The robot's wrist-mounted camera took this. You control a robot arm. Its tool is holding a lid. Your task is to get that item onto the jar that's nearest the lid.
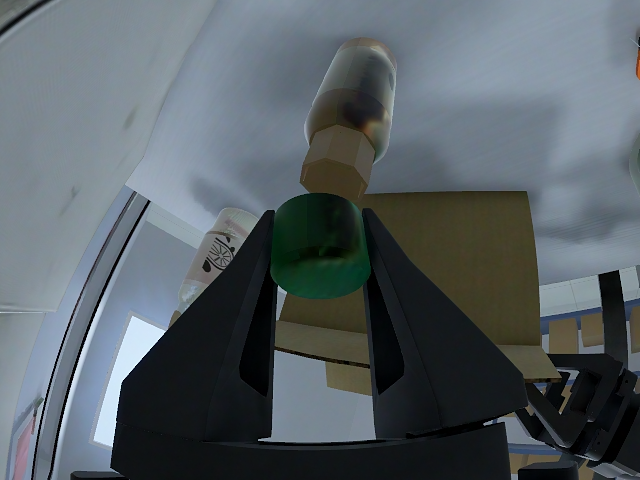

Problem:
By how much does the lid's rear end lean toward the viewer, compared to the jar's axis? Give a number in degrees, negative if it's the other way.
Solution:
11
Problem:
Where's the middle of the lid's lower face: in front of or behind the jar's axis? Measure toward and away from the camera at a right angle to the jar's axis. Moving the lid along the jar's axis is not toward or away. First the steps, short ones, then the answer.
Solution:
Leading end at [318, 224], jar at [332, 184]
Gap along the axis ≈ 15.9 mm
Pushed straight on, it lands at [328, 189]
Its miss has a component of 6.6 px away from the viewer
Scale that way ≈ 1.6 px/mm
Offset = 6.6 / 1.6 = 4.1 mm
=> Behind
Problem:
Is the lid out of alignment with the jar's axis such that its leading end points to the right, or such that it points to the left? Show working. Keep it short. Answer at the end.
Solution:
Leading end at [318, 224]
20 mm back along its center line: [319, 272]
If it were straight, that would be at [303, 274]
The difference has a component of 14.8 px to the right
At about 3.1 px/mm, that's 14.8 / 3.1 = 4.8 mm
Its rear end leans asin(4.8 / 20) = 14° that way, so its leading end points to the left
=> Left
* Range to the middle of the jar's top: 11.3 cm
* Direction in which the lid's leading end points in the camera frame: [-0.02, -0.80, 0.60]
